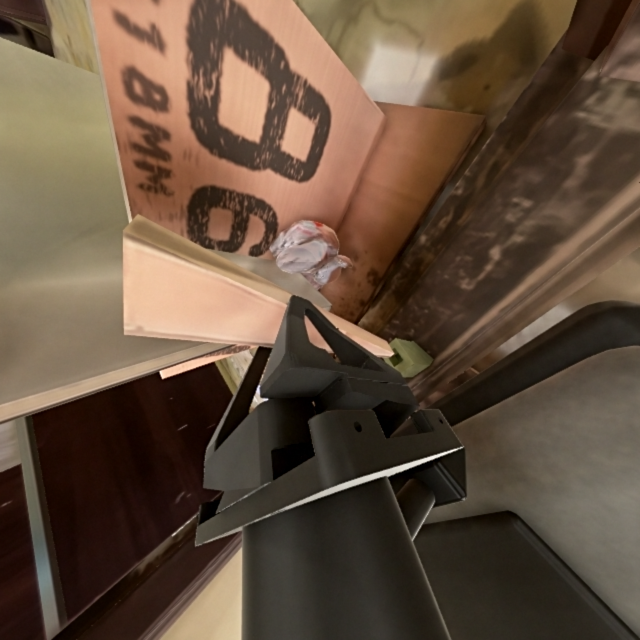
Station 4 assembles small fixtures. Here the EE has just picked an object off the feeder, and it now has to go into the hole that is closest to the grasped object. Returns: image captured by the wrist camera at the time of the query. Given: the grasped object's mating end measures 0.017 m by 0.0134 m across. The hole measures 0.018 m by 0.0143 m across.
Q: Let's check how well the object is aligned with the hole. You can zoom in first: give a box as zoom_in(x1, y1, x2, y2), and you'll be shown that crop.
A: zoom_in(340, 290, 440, 390)
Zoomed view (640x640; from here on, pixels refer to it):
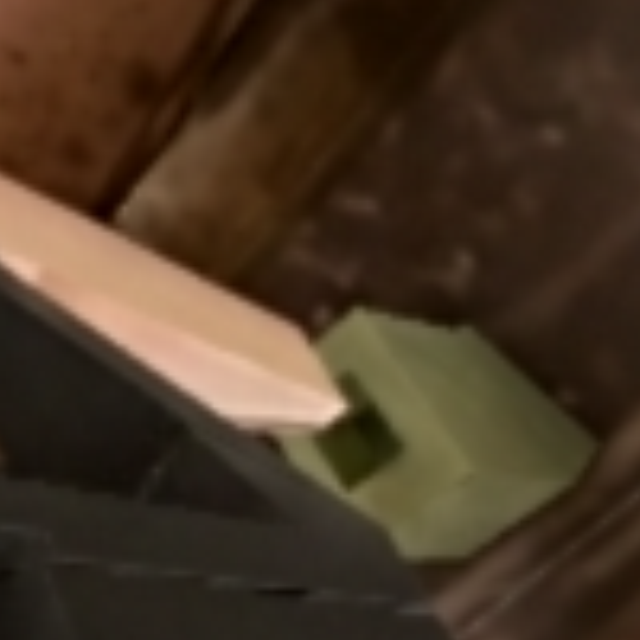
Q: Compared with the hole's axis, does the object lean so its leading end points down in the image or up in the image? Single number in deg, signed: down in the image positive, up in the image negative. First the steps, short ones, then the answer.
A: Leading end at [305, 380]
50 mm back along its center line: [115, 331]
If it were straight, that would be at [126, 354]
The difference has a component of 21.2 px up in the image
At about 6.64 px/mm, that's 21.2 / 6.64 = 3.2 mm
Its tail end leans asin(3.2 / 50) = 4° that way, so its leading end points down in the image
Answer: 4
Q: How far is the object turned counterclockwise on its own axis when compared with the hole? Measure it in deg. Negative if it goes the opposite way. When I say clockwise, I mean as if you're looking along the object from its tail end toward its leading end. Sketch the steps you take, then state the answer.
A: Across its leading end, its midline runs from [287, 395] to [323, 366]
Matched to the hole, that would run from [287, 395] to [323, 365]
So it's rolled about 0°
Answer: 0
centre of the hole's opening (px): [348, 430]
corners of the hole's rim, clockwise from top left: [294, 412], [350, 367], [407, 449], [347, 494]
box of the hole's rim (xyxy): [294, 367, 407, 494]
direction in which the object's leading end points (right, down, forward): [0.78, 0.24, 0.58]
